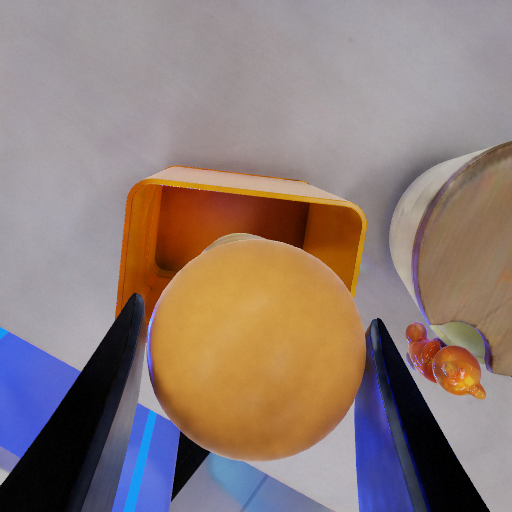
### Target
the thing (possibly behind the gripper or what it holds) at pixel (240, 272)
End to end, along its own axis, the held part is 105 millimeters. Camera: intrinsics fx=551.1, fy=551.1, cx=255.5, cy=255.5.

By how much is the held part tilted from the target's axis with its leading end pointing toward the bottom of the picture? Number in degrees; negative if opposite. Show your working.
Leading end at [240, 274]
50 mm back along its center line: [247, 308]
If it were straight, that would be at [247, 317]
The difference has a component of 9.1 px toward the top of the picture
At about 3.61 px/mm, that's 9.1 / 3.61 = 2.5 mm
Its back end leans asin(2.5 / 50) = 3° that way, so its leading end points toward the bottom of the picture
Final answer: 3
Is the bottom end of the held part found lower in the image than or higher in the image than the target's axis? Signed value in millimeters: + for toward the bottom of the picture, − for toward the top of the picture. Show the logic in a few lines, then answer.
Leading end at [240, 274], target at [240, 272]
Gap along the axis ≈ 2.1 mm
Pushed straight in, it lands at [239, 273]
Its miss has a component of 0.7 px toward the bottom of the picture
Scale that way ≈ 2.72 px/mm
Offset = 0.7 / 2.72 = 0.3 mm
Final answer: 0.3
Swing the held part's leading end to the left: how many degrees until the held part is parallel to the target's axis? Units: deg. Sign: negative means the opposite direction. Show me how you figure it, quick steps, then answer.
Leading end at [240, 274]
50 mm back along its center line: [247, 308]
If it were straight, that would be at [247, 317]
The difference has a component of 0.5 px to the right
At about 3.76 px/mm, that's 0.5 / 3.76 = 0.1 mm
Its back end leans asin(0.1 / 50) = 0° that way
Final answer: 0
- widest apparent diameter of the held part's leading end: 84 px
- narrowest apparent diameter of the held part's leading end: 82 px
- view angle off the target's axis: 13 deg
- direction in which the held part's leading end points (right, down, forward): [-0.07, -0.15, 0.99]
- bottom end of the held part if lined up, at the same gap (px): [240, 274]
